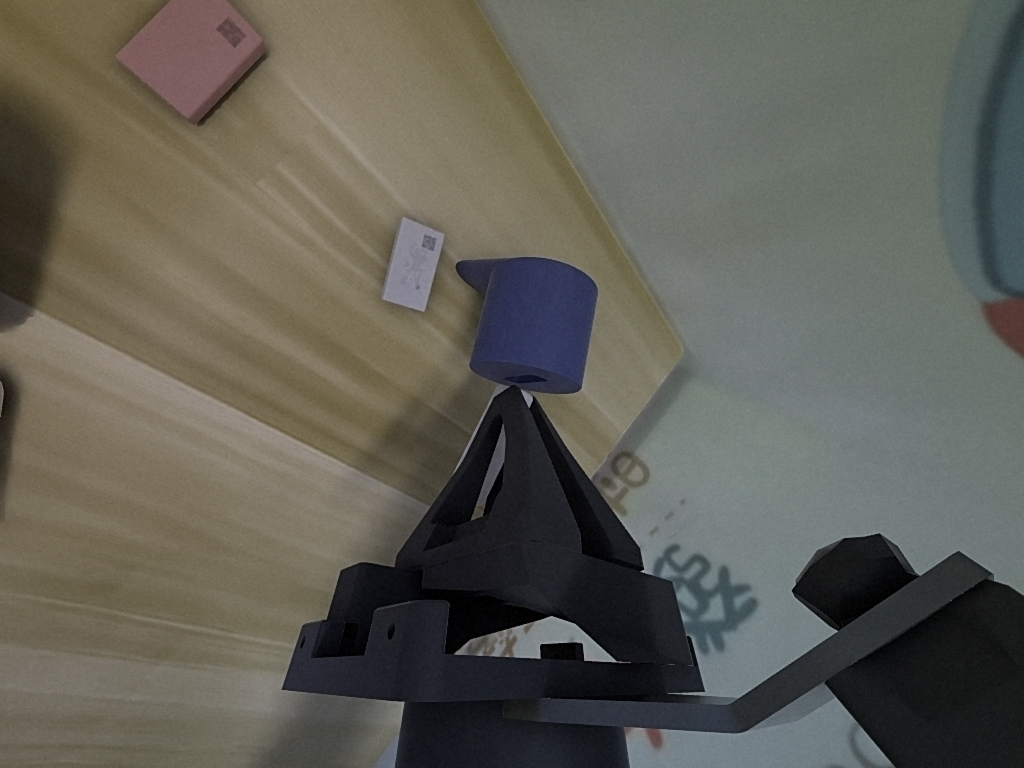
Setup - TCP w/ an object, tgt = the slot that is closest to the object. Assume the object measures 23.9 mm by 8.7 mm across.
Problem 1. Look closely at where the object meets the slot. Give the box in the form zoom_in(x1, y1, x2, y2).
zoom_in(470, 330, 570, 430)
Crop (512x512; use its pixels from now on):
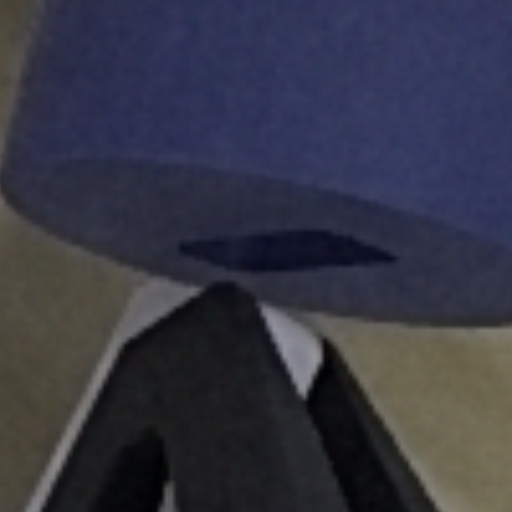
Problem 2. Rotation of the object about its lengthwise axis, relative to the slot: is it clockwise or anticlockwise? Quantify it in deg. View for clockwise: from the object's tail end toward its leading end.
clockwise, 1°
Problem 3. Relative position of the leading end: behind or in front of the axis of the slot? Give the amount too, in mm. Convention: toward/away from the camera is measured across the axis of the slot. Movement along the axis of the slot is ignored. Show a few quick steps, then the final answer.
Leading end at [233, 305], slot at [279, 252]
Gap along the axis ≈ 4.8 mm
Pushed straight in, it lands at [244, 254]
Its miss has a component of 8.4 px away from the viewer
Scale that way ≈ 2.34 px/mm
Offset = 8.4 / 2.34 = 3.6 mm
=> behind, 3.6 mm
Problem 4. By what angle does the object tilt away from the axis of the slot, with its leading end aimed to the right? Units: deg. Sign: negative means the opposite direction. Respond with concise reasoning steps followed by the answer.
Leading end at [233, 305]
10 mm back along its center line: [185, 404]
If it were straight, that would be at [211, 412]
The difference has a component of 26.5 px to the left
At about 11.12 px/mm, that's 26.5 / 11.12 = 2.4 mm
Its tail end leans asin(2.4 / 10) = 14° that way, so its leading end points to the right
=> 14
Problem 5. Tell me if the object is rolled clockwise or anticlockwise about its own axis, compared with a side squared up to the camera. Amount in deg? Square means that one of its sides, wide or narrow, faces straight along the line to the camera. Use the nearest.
clockwise, 32°
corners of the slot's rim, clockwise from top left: [159, 245], [322, 227], [410, 260], [242, 274]
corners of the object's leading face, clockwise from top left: [137, 271], [271, 301], [339, 342], [201, 308]
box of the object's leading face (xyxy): [137, 271, 339, 342]
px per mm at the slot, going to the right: 11.2
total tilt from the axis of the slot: 14°
